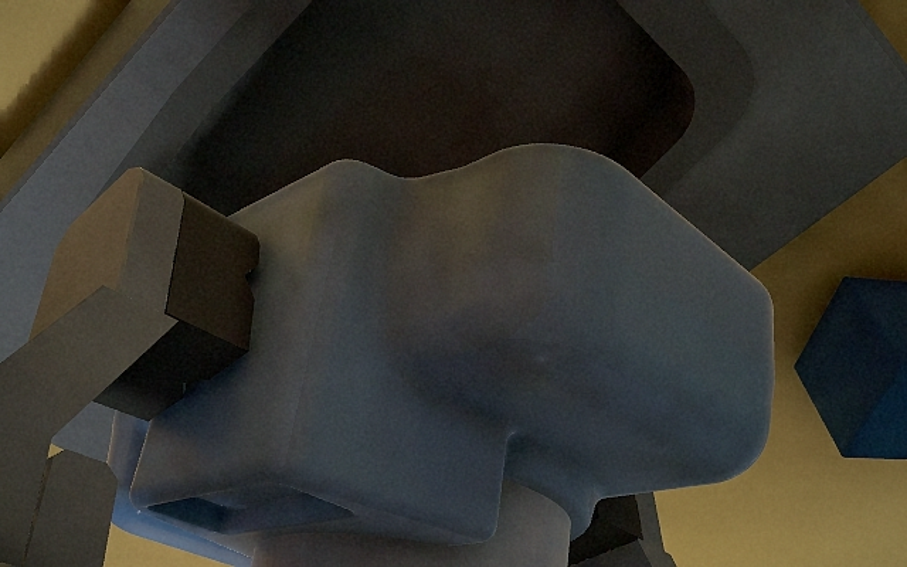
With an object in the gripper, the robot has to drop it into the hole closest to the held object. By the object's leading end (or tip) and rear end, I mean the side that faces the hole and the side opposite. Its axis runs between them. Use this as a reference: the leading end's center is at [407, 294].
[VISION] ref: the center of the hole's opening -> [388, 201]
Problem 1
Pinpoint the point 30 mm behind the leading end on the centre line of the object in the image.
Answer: [366, 518]
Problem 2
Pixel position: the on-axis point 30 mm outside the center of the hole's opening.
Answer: [407, 339]
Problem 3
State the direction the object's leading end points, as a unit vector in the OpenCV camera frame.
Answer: [0.14, -0.87, 0.47]
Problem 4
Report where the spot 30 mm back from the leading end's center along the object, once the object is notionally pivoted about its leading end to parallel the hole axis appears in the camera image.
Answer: [432, 472]
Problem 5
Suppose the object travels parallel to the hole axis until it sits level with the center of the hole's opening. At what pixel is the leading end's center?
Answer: [393, 198]
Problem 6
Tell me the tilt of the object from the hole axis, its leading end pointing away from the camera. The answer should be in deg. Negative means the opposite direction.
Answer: -21
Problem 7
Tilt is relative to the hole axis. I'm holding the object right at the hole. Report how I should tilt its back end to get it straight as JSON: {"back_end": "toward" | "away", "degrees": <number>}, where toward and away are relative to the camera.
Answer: {"back_end": "toward", "degrees": 21}
